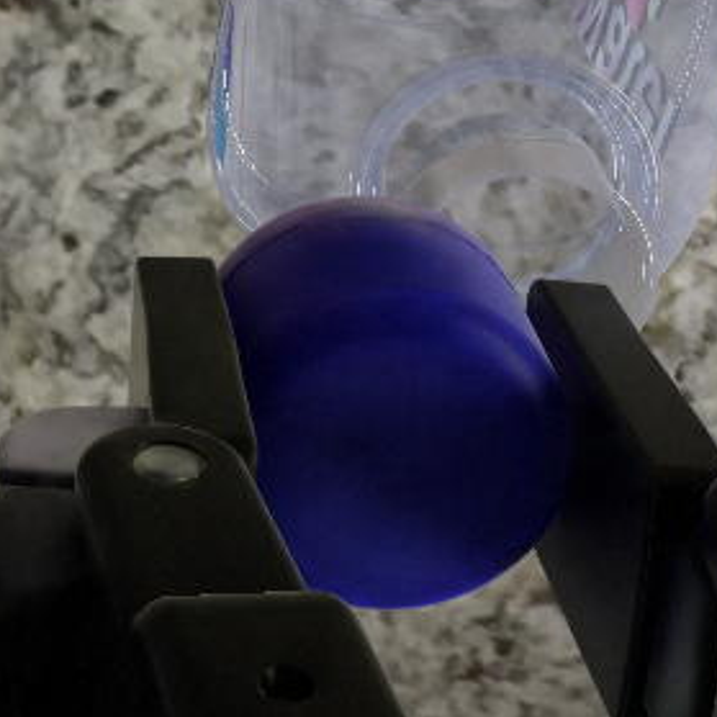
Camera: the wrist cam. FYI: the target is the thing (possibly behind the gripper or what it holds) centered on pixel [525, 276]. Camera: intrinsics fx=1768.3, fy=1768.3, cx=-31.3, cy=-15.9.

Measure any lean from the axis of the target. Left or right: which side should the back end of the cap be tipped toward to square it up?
Left

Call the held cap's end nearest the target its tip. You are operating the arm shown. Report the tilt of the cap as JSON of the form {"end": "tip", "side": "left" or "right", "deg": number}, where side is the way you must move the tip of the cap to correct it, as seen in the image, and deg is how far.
{"end": "tip", "side": "right", "deg": 6}

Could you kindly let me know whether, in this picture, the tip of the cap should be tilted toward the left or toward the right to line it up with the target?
The tip should be tilted toward the right.

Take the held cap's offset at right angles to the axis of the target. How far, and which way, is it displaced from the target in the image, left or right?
16.9 mm left

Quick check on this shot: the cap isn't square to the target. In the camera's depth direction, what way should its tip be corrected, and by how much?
Toward the camera, 2°

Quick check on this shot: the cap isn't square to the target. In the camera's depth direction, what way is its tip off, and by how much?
Away from the camera, 2°
